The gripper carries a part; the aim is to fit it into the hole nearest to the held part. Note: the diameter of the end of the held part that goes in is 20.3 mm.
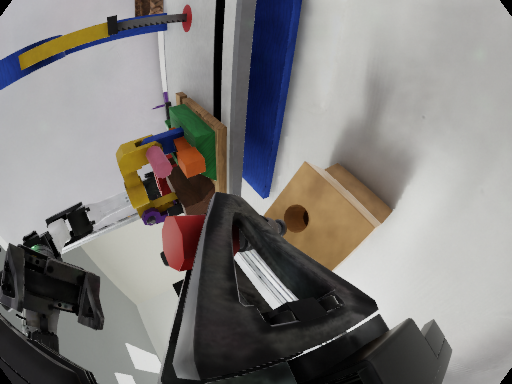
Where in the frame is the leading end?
[280, 227]
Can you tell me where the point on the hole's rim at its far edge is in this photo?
[283, 219]
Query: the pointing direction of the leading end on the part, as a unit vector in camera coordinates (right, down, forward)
[0.70, 0.02, 0.71]
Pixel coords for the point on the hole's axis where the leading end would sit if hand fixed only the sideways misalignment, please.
[283, 219]
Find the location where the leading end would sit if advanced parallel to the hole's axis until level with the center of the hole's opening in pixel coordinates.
[293, 226]
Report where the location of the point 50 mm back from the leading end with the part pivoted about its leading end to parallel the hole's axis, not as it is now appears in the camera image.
[224, 233]
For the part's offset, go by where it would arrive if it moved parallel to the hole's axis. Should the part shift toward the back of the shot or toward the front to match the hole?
Toward the front
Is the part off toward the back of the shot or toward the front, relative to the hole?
Toward the back
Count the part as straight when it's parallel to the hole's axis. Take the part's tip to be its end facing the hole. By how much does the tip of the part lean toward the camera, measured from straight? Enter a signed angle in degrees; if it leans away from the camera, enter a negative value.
5°
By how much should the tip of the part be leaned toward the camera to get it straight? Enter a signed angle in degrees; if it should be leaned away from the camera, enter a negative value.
-5°
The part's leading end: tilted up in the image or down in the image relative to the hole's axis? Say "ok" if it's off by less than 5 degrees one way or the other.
ok
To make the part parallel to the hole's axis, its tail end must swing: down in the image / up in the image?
Up
